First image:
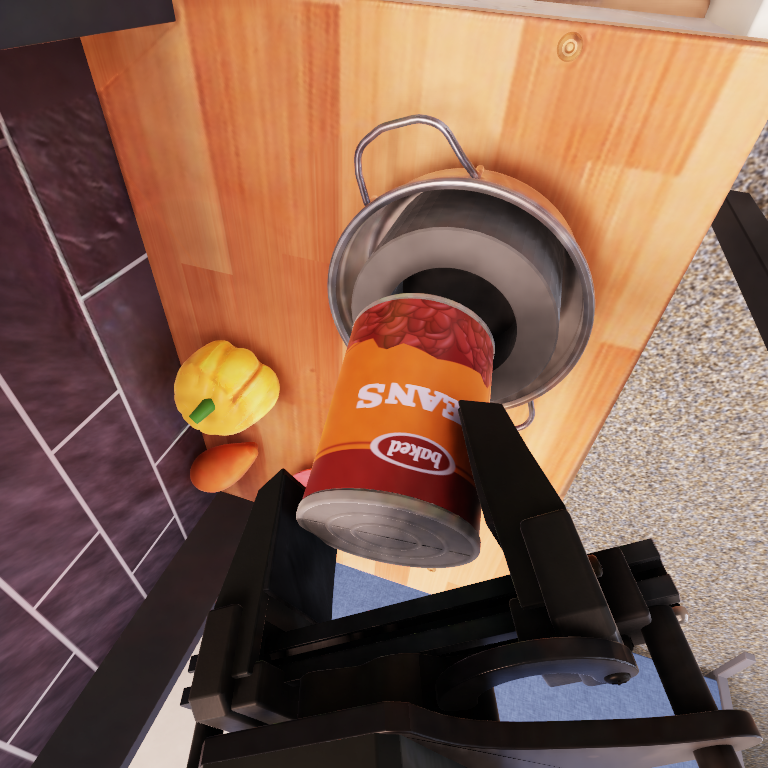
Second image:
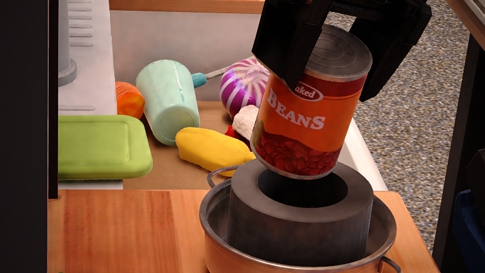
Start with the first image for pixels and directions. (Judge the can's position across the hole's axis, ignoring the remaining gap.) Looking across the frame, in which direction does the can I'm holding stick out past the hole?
To the left.
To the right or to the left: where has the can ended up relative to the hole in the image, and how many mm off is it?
To the left, 6.0 mm
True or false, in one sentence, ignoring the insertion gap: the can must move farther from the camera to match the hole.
True, it must move farther from the camera.
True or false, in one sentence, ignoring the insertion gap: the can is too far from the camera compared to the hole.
False, it is not too far from the camera.
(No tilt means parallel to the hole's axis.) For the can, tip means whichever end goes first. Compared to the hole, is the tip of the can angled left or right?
Left.
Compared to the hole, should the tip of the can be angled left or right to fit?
Right.
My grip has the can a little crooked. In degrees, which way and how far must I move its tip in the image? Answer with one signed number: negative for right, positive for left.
-9°
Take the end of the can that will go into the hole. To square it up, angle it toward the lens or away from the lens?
Away from the lens
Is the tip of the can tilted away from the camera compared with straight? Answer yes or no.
no
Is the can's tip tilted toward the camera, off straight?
Yes.
